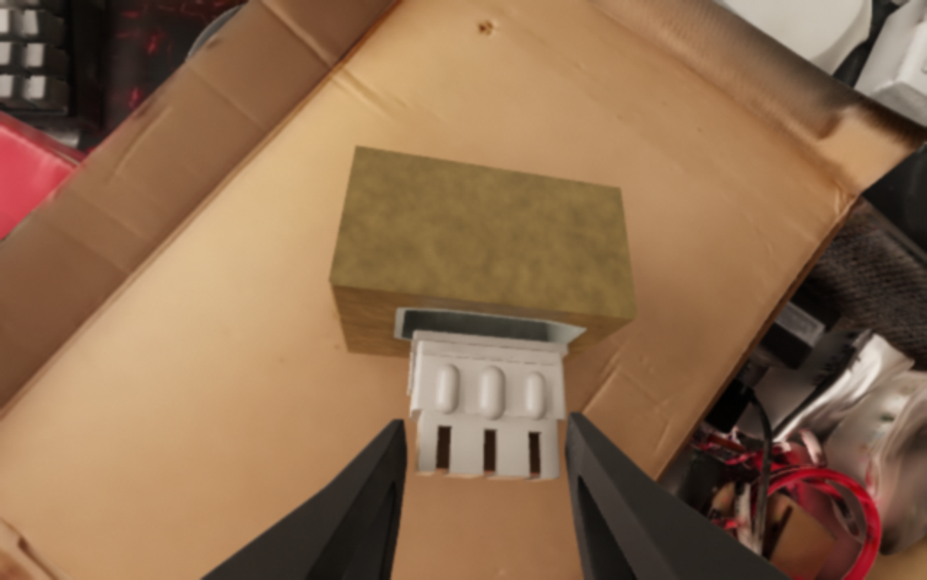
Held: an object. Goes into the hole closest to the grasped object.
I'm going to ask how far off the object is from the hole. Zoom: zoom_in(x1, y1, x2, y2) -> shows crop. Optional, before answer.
zoom_in(370, 160, 710, 500)
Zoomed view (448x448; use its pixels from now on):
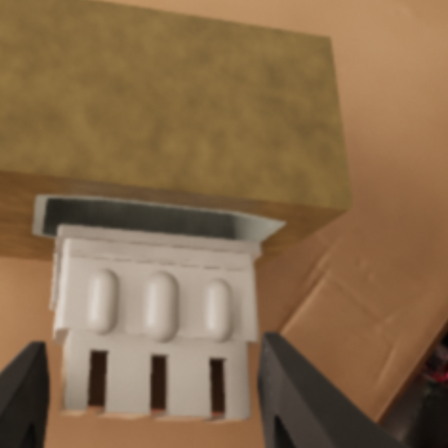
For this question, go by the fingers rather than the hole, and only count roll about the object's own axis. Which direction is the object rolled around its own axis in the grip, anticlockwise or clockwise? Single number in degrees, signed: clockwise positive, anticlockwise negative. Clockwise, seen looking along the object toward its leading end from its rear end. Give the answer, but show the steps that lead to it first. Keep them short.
Across its leading end, its midline runs from [56, 240] to [245, 256]
Square in the fingers, that would run from [57, 246] to [250, 250]
So it's rolled about 12° clockwise
Final answer: 12
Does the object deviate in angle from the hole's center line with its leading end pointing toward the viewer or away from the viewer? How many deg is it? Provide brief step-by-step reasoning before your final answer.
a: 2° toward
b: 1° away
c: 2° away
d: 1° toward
If it were straight, the object would be seen about 73° from end-on
It's seen about 71° from end-on
Its rear end leans 73 - 71 = 2° toward the viewer, so its leading end points away from the viewer
Final answer: c
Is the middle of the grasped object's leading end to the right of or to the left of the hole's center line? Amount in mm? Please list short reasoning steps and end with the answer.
Leading end at [152, 248], hole at [152, 228]
Gap along the axis ≈ 0.6 mm
Pushed straight in, it lands at [152, 246]
Its miss has a component of 1.2 px to the right
Scale that way ≈ 4.68 px/mm
Offset = 1.2 / 4.68 = 0.3 mm
Final answer: right, 0.3 mm
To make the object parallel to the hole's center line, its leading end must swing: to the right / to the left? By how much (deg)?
right, 1°
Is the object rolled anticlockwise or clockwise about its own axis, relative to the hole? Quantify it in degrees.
anticlockwise, 1°
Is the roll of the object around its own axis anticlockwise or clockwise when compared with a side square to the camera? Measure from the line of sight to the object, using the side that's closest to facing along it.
clockwise
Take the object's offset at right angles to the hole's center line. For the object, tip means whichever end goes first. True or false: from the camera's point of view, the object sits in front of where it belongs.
False
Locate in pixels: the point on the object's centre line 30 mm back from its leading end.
[150, 392]
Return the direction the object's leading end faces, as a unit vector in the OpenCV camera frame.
[0.04, -0.89, 0.45]
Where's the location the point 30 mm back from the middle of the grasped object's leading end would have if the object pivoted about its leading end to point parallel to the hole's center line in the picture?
[149, 393]
